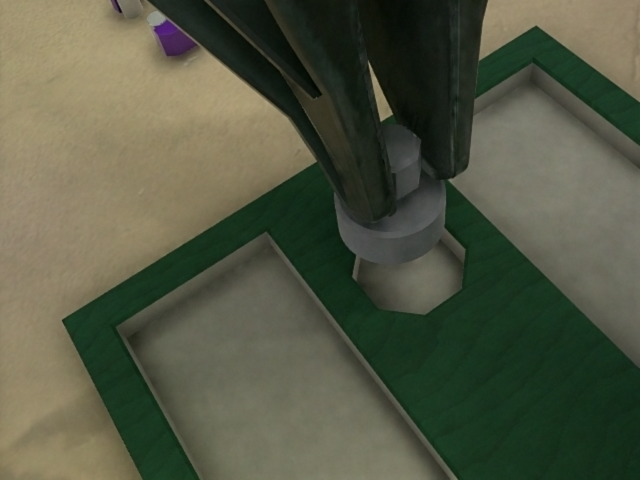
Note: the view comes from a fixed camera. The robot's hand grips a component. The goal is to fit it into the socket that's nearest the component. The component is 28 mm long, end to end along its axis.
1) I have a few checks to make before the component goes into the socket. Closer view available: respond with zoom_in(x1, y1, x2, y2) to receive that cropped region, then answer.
zoom_in(280, 90, 530, 340)
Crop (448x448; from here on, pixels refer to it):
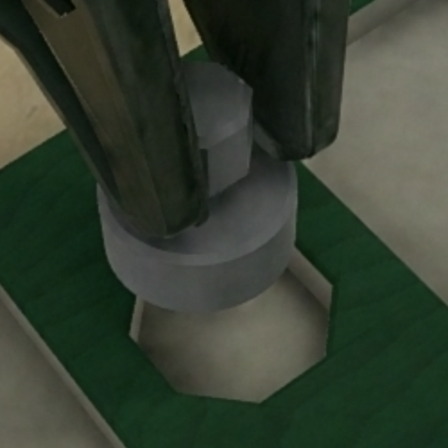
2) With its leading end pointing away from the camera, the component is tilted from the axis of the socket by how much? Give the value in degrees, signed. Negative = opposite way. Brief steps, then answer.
Leading end at [199, 238]
20 mm back along its center line: [193, 141]
If it were straight, that would be at [193, 152]
The difference has a component of 11.4 px farther from the camera
At about 6.52 px/mm, that's 11.4 / 6.52 = 1.7 mm
Its top leans asin(1.7 / 20) = 5° that way, so its leading end points closer to the camera
Answer: -5
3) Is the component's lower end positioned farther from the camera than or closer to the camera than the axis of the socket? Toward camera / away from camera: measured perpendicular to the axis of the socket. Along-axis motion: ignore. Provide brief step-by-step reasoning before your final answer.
Leading end at [199, 238], socket at [230, 307]
Gap along the axis ≈ 18.5 mm
Pushed straight in, it lands at [203, 302]
Its miss has a component of 5.3 px farther from the camera
Scale that way ≈ 5.83 px/mm
Offset = 5.3 / 5.83 = 0.9 mm
Answer: Farther
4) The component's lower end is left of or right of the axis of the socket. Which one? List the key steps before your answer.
Leading end at [199, 238], socket at [230, 307]
Gap along the axis ≈ 18.5 mm
Pushed straight in, it lands at [203, 302]
Its miss has a component of 26.8 px left
Scale that way ≈ 6.7 px/mm
Offset = 26.8 / 6.7 = 4.0 mm
Answer: Left
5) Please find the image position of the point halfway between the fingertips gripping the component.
[257, 186]
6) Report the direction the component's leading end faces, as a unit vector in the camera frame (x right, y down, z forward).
[0.12, 0.58, 0.81]
